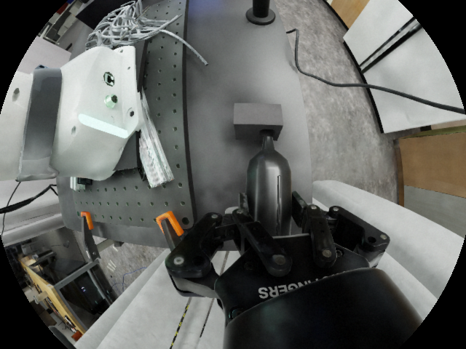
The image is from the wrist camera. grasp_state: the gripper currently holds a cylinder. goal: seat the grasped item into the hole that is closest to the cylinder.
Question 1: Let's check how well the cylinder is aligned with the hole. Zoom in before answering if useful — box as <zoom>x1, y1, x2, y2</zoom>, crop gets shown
<zoom>210, 120, 310, 220</zoom>
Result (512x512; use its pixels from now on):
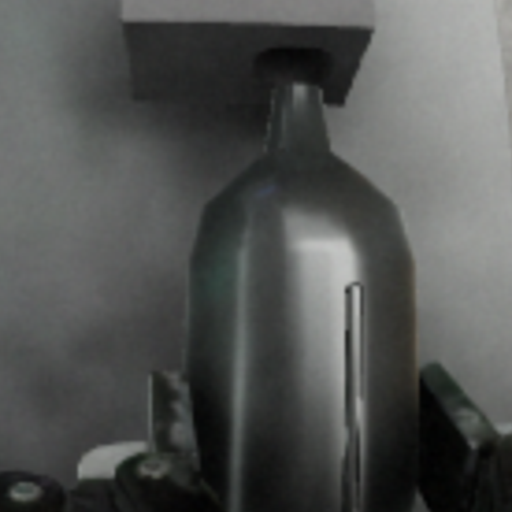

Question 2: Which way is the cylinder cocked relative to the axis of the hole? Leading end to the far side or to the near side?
near side

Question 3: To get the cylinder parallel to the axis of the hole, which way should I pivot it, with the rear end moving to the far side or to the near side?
near side

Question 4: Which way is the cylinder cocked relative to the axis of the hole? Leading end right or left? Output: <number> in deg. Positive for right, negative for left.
1

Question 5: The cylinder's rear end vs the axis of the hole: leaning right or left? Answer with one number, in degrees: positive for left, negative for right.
1

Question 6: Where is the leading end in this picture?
(296, 90)

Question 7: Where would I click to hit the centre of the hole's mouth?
(293, 66)

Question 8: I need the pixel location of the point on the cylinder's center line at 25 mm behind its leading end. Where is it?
(299, 208)

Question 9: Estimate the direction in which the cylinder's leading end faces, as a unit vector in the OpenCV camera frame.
[0.02, -1.00, 0.09]

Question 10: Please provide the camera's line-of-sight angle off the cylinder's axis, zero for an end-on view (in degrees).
72

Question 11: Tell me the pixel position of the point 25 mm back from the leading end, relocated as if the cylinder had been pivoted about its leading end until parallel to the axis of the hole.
(301, 203)

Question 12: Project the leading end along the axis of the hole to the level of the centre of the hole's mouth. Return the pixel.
(295, 66)
